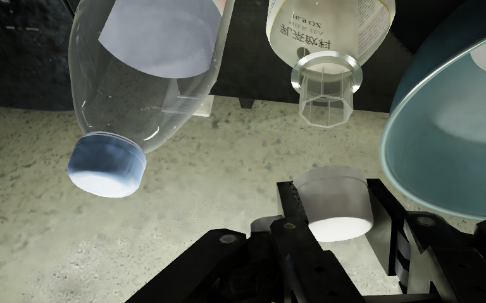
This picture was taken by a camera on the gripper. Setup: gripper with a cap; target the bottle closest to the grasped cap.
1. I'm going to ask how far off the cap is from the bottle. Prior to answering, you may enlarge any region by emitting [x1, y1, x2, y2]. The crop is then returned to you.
[210, 10, 440, 240]
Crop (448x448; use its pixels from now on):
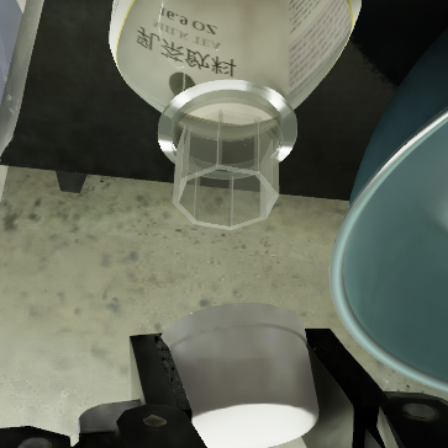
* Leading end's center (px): (230, 336)
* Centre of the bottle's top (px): (224, 199)
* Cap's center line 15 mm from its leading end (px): (241, 405)
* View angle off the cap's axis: 64°
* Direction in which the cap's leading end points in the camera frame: [-0.03, -0.85, 0.52]
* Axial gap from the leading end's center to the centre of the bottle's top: 35.4 mm
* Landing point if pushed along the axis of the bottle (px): (233, 200)
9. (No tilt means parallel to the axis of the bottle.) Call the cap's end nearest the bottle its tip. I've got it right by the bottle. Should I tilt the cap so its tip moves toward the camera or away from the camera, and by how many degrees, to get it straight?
Tip away from the camera, 2°
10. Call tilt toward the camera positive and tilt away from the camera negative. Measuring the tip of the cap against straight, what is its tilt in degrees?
+2°
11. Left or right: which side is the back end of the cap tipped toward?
Right
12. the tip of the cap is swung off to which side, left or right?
left
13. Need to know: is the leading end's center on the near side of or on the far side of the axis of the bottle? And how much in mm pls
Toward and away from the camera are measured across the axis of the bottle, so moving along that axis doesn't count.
Far side, 0.5 mm
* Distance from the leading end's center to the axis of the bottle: 2.1 mm
